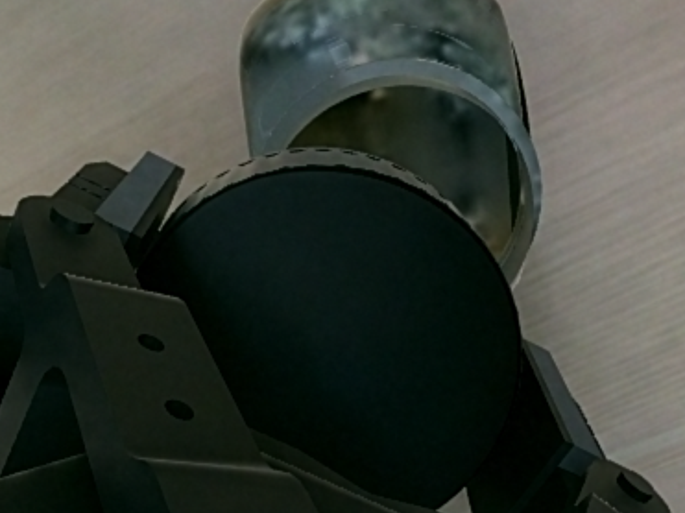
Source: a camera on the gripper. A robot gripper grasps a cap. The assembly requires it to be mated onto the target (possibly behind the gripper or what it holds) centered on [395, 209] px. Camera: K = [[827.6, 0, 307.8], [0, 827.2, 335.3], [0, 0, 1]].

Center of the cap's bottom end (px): (314, 331)
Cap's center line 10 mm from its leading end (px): (317, 351)
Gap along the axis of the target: 40.6 mm
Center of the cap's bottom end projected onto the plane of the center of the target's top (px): (314, 245)
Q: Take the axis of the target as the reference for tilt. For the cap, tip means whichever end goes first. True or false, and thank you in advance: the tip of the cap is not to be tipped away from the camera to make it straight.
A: True
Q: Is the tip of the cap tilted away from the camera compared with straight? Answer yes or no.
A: yes
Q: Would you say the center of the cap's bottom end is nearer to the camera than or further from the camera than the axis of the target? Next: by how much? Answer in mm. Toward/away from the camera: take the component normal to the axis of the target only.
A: 5.8 mm further
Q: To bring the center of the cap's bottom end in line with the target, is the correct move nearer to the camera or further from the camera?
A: Nearer
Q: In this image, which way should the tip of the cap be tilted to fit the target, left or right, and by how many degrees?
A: Right, 4 degrees
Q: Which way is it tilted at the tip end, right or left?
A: left
